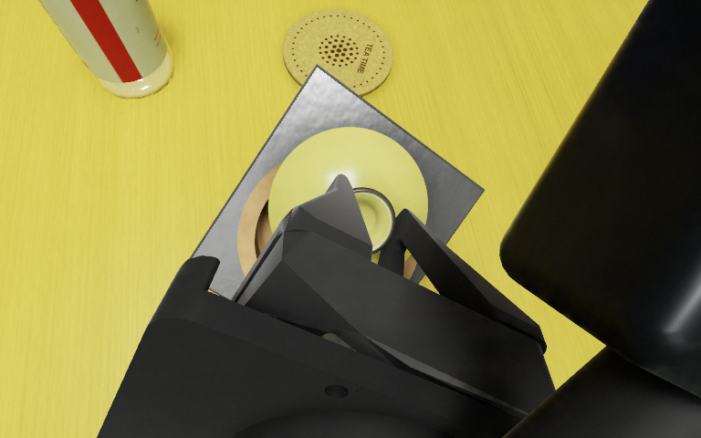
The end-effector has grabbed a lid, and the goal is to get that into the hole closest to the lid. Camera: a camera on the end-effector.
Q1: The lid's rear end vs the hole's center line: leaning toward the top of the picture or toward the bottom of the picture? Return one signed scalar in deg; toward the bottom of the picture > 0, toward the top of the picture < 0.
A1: 0.2

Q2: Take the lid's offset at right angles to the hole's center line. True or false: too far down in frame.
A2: False

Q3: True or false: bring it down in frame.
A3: True

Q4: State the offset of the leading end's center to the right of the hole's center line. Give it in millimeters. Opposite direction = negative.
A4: 7.1

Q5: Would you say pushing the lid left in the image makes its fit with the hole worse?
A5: No
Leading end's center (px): (349, 209)
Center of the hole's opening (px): (332, 241)
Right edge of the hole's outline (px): (405, 239)
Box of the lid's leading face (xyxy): [268, 127, 426, 285]
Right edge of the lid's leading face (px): (426, 207)
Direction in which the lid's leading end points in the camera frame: [-0.15, -0.19, 0.97]
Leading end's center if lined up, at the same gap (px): (335, 248)
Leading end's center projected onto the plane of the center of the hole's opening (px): (346, 205)
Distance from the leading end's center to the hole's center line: 20.2 mm
